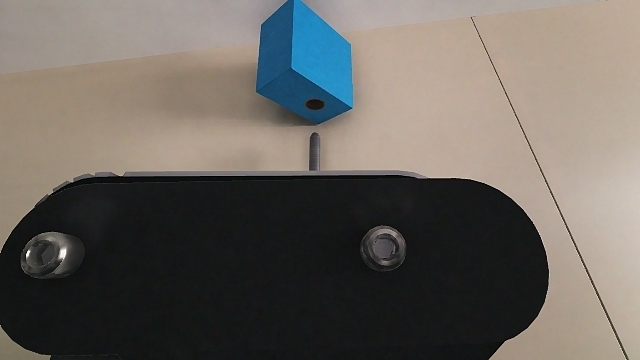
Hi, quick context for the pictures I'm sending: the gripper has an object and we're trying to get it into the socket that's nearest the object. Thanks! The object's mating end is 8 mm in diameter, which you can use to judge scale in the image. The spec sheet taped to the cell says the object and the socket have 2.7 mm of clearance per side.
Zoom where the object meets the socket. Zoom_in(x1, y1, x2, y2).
zoom_in(240, 90, 360, 210)
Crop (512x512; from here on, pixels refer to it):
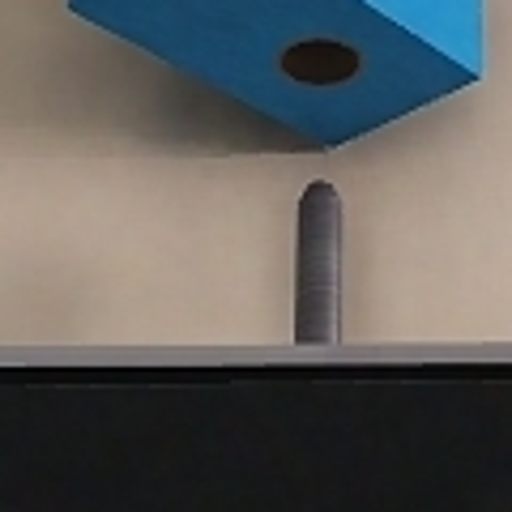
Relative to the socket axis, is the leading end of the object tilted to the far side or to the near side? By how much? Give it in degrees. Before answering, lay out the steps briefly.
Leading end at (320, 188)
20 mm back along its center line: (319, 290)
If it were straight, that would be at (319, 296)
The difference has a component of 5.1 px to the near side
At about 2.38 px/mm, that's 5.1 / 2.38 = 2.1 mm
Its rear end leans asin(2.1 / 20) = 6° that way, so its leading end points to the far side
Final answer: Far side, 6 deg
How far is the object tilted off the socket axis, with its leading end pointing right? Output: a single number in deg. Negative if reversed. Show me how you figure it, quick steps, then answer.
Leading end at (320, 188)
20 mm back along its center line: (319, 290)
If it were straight, that would be at (319, 296)
The difference has a component of 0.6 px left
At about 6.06 px/mm, that's 0.6 / 6.06 = 0.1 mm
Its rear end leans asin(0.1 / 20) = 0° that way
Final answer: 0
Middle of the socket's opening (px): (320, 62)
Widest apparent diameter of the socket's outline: 77 px
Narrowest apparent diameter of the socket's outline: 43 px
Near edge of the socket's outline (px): (320, 40)
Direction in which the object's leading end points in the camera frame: [0.00, -0.90, 0.43]
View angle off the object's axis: 56 deg
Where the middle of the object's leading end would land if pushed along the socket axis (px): (321, 71)
